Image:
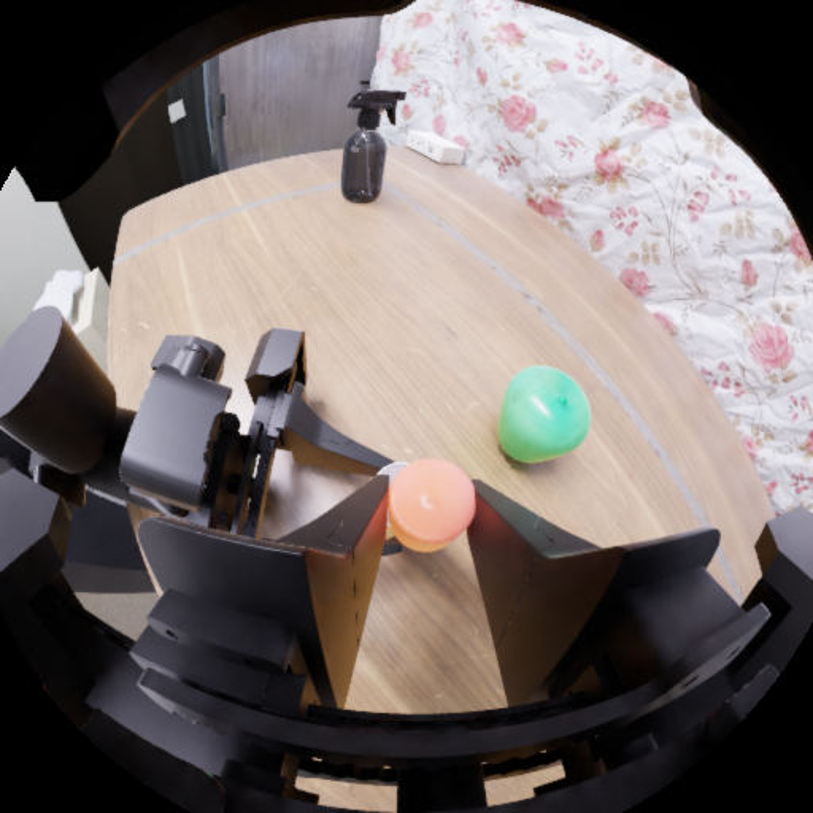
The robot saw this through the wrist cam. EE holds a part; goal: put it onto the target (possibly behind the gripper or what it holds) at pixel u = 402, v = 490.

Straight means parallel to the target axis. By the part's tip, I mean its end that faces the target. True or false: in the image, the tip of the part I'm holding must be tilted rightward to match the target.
False
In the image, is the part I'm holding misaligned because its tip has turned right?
Yes
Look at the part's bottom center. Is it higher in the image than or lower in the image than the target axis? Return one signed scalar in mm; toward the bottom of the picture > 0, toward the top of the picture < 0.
12
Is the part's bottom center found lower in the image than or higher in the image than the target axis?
Lower
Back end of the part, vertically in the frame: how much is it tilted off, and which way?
3°, up
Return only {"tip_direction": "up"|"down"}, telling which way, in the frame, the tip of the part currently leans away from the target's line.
{"tip_direction": "down"}
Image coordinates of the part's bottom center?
(425, 515)
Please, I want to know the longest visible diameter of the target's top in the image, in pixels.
61 px
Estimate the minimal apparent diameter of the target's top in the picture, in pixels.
57 px
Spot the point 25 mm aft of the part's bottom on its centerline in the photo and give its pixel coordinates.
(433, 498)
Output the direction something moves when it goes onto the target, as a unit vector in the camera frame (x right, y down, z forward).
[-0.16, 0.47, 0.87]
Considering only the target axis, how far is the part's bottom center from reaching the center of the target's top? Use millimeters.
10 mm
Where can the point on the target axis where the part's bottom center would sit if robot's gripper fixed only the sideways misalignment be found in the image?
(406, 484)
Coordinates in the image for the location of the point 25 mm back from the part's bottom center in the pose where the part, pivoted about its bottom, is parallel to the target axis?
(444, 502)
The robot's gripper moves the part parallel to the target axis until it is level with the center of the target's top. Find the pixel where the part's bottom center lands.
(420, 519)
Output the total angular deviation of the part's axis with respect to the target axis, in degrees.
8 deg
